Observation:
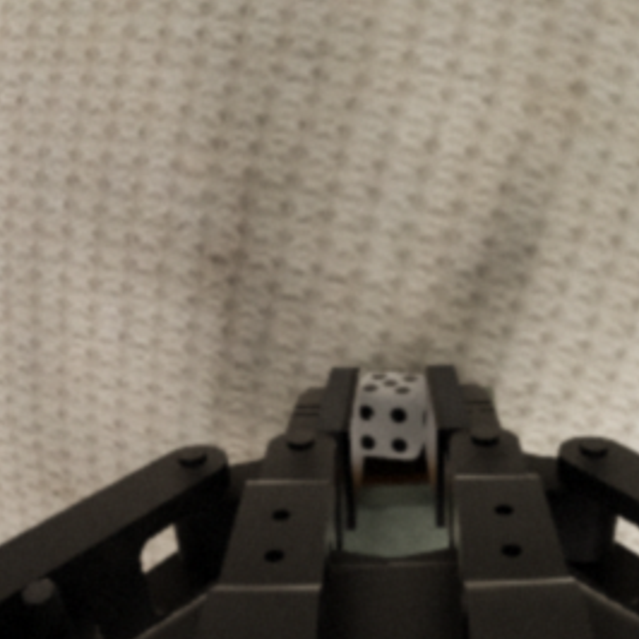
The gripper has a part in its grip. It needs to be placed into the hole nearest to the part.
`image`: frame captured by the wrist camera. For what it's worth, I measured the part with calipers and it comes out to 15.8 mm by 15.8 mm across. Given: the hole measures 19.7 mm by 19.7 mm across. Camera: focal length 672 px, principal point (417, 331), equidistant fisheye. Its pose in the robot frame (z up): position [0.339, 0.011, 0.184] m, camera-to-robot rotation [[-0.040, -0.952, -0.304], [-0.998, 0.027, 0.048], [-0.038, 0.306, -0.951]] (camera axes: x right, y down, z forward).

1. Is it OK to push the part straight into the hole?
No. Swing the part's tail end 4° left, pivoting on its leading end. Turn it 10° counterclockwise, as seen from its tail end. Then slide it straight in.
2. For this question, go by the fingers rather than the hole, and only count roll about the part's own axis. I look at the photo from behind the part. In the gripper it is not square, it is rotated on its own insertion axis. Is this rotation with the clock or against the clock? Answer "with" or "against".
with
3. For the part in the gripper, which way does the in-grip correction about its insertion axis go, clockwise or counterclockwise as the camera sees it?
counterclockwise
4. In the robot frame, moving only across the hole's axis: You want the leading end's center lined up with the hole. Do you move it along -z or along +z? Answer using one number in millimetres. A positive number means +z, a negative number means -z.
0
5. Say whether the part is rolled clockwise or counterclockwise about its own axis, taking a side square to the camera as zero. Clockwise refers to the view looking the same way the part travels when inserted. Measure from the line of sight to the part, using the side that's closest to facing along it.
clockwise
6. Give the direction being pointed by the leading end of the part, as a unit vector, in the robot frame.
[-1.00, 0.03, 0.01]
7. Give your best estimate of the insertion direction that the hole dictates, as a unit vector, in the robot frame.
[-1.00, -0.04, 0.00]
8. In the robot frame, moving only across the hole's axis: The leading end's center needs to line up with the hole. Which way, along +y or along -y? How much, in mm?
0 mm
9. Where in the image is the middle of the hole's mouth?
(392, 461)
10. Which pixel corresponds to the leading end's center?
(392, 445)
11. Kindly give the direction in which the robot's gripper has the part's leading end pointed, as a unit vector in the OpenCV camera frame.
[0.01, 0.95, 0.30]
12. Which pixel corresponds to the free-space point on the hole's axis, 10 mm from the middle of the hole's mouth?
(387, 423)
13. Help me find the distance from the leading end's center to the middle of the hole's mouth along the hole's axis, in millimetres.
4
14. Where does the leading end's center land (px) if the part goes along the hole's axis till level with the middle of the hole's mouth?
(393, 460)
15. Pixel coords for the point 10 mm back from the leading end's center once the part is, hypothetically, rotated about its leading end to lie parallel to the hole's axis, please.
(388, 406)
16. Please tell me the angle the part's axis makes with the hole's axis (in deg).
4
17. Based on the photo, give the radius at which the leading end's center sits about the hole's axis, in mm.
1
